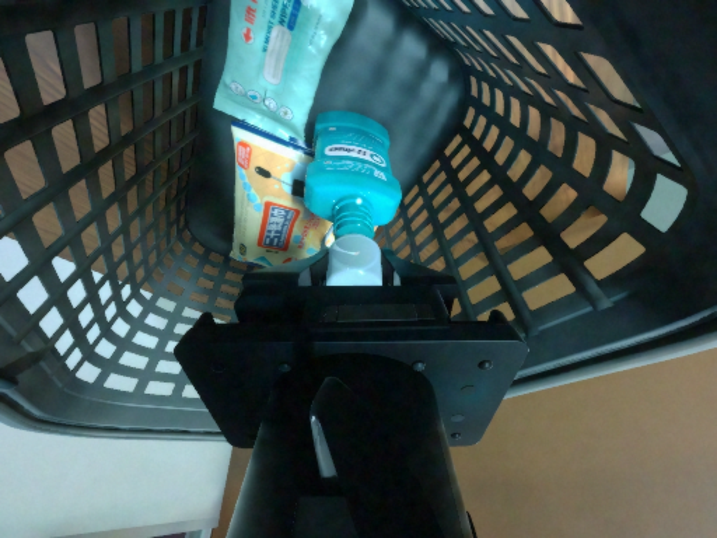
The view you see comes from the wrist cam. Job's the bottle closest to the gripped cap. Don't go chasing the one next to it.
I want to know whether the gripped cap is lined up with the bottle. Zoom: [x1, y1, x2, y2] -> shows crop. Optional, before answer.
[260, 210, 410, 360]
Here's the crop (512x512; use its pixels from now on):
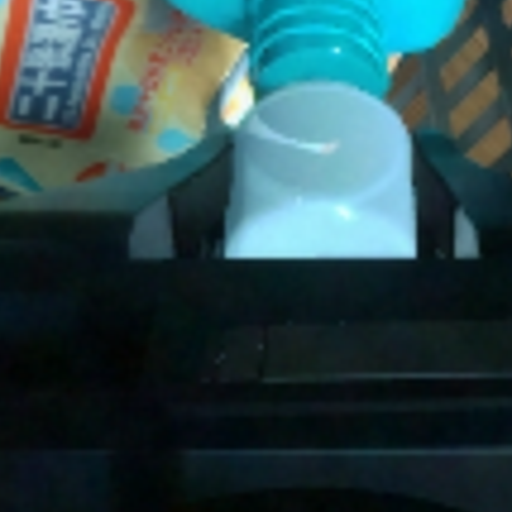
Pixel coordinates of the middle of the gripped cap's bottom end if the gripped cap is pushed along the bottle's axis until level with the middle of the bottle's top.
[319, 111]
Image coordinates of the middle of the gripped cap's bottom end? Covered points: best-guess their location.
[320, 139]
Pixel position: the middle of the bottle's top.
[318, 102]
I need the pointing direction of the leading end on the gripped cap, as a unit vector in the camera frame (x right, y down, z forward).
[-0.01, -0.75, 0.66]
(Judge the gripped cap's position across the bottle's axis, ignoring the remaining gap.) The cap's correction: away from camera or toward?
Toward the camera.
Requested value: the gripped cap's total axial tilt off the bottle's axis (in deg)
3°
